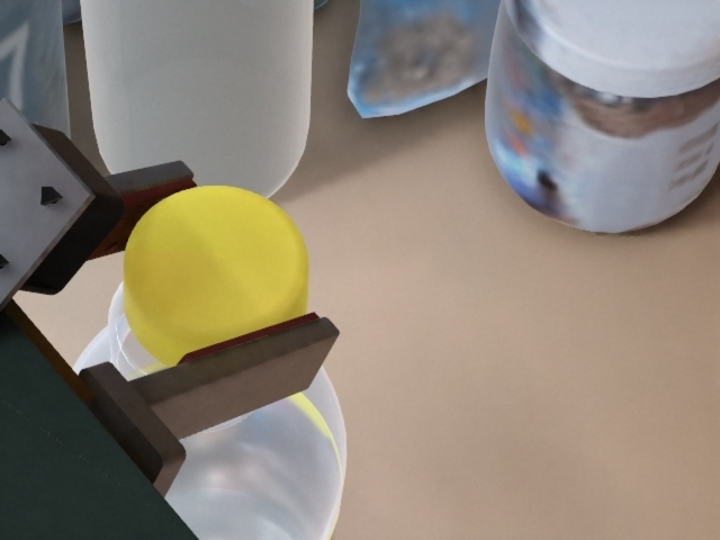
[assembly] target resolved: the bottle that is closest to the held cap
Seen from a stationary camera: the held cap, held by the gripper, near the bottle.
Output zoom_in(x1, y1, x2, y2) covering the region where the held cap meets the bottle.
zoom_in(0, 150, 390, 540)
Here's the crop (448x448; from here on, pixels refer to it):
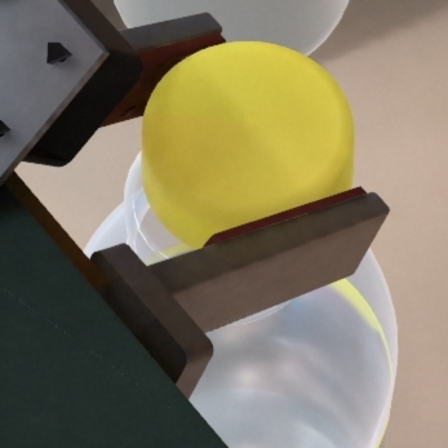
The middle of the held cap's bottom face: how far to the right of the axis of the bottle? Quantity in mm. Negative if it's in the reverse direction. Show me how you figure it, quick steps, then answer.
Lower end at [247, 171], bottle at [220, 195]
Gap along the axis ≈ 3.0 mm
Pushed straight on, it lands at [247, 179]
Its miss has a component of 27.9 px to the right
Scale that way ≈ 5.23 px/mm
Offset = 27.9 / 5.23 = 5.3 mm
Answer: +5.3
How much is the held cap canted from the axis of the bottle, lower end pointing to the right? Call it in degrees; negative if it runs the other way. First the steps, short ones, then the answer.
Lower end at [247, 171]
10 mm back along its center line: [248, 143]
If it were straight, that would be at [246, 144]
The difference has a component of 1.3 px to the right
At about 5.33 px/mm, that's 1.3 / 5.33 = 0.2 mm
Its tail end leans asin(0.2 / 10) = 1° that way, so its lower end points to the left
Answer: -1
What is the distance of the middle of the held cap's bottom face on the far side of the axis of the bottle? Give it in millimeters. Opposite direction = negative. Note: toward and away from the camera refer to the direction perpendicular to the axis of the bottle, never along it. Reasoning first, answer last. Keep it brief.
Lower end at [247, 171], bottle at [220, 195]
Gap along the axis ≈ 3.0 mm
Pushed straight on, it lands at [247, 179]
Its miss has a component of 15.6 px further from the camera
Scale that way ≈ 4.54 px/mm
Offset = 15.6 / 4.54 = 3.4 mm
Answer: +3.4
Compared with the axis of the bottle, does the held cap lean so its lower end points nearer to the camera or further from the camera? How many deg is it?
1 deg nearer
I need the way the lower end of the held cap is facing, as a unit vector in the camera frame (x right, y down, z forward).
[-0.06, 0.53, 0.85]
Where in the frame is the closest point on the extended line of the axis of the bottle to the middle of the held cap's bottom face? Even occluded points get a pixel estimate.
[220, 188]
